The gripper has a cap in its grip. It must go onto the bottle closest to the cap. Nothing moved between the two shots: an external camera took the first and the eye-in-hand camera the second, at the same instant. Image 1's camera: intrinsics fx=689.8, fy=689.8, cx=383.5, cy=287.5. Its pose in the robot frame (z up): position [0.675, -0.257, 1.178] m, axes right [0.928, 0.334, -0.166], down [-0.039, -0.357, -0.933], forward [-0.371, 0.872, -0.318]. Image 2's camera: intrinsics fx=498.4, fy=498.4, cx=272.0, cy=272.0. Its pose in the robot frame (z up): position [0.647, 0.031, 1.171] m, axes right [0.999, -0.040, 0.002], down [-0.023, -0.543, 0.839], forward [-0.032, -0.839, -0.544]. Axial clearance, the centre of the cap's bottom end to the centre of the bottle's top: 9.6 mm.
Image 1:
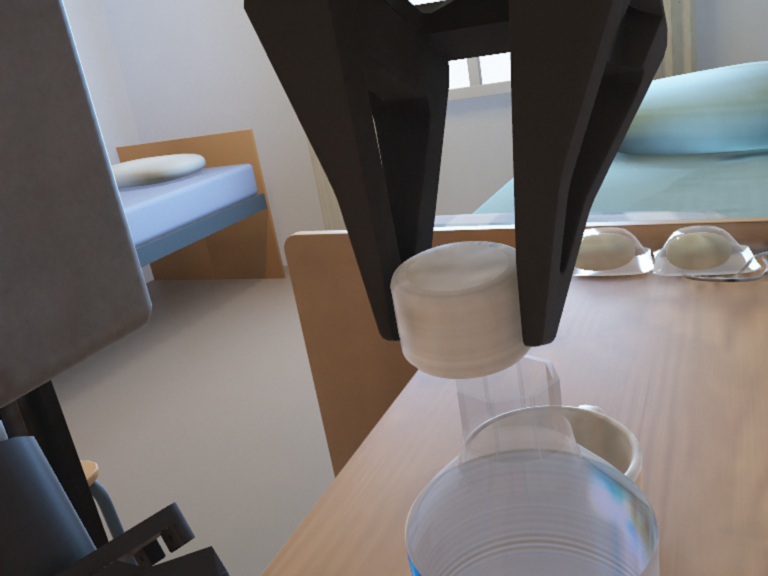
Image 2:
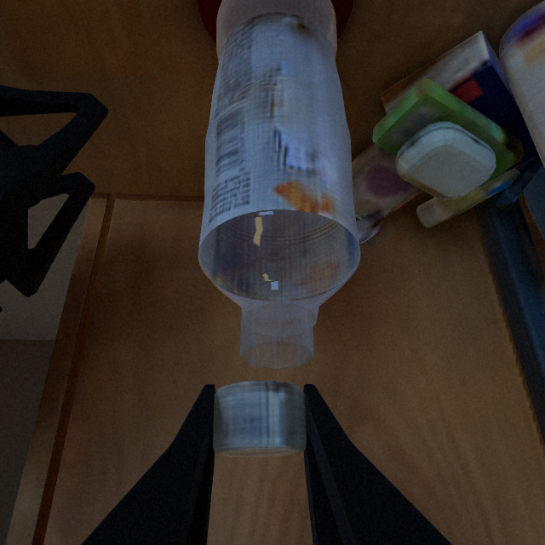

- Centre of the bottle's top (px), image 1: (505, 376)
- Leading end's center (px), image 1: (469, 345)
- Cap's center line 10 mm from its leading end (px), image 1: (463, 305)
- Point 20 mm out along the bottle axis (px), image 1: (494, 293)
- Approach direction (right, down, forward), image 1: [0.17, 0.93, 0.32]
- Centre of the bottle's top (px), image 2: (277, 356)
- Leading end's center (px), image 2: (259, 389)
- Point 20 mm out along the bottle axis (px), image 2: (277, 417)
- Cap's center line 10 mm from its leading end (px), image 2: (259, 421)
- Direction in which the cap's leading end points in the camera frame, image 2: [-0.02, -0.90, 0.44]
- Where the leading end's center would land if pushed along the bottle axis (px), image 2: (259, 361)
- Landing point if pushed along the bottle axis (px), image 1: (475, 384)

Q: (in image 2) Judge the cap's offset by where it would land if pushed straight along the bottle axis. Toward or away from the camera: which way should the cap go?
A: Toward the camera

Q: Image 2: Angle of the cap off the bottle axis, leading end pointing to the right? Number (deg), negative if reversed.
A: -1

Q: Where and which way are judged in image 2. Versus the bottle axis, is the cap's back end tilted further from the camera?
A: Yes

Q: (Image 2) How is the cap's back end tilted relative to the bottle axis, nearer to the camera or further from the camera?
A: Further

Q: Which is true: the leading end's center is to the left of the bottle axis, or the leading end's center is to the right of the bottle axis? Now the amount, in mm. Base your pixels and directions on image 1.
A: Left, 6.9 mm

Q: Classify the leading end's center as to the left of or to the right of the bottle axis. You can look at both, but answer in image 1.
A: Left
